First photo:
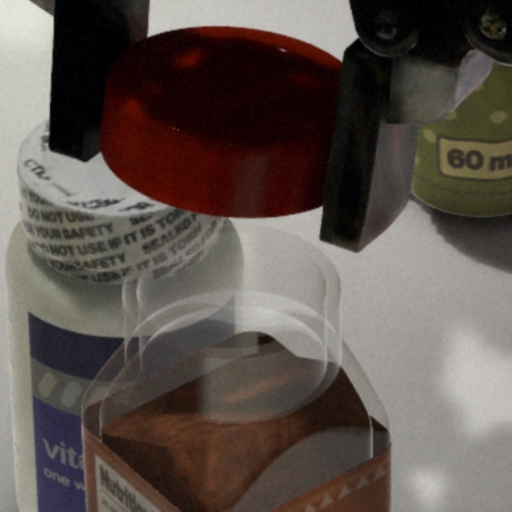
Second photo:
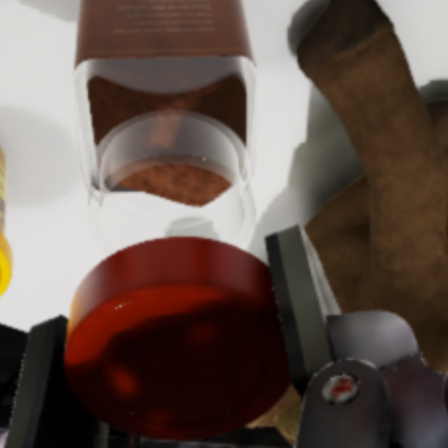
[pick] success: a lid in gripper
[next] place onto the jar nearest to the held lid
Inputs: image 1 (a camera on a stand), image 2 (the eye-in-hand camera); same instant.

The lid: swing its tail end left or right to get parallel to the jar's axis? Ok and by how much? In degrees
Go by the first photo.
left, 6.7°
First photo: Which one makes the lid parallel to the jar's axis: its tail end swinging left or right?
left
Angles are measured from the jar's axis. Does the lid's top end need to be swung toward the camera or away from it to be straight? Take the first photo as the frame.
The top end needs to be swung toward the camera.
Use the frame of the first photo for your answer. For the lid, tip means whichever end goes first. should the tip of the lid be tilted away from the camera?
yes
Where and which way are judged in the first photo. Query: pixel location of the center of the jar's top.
[231, 288]
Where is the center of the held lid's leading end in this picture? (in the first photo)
[230, 154]
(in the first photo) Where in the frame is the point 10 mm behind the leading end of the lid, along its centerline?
[235, 102]
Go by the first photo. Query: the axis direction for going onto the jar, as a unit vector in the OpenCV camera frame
[0.02, 0.80, 0.60]
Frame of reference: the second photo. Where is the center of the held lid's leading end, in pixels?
[181, 322]
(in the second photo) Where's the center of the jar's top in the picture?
[172, 219]
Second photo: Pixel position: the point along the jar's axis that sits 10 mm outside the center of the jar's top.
[175, 253]
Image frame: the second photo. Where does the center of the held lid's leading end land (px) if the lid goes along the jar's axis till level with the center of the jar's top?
[174, 219]
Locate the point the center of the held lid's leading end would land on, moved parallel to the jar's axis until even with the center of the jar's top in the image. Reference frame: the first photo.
[233, 288]
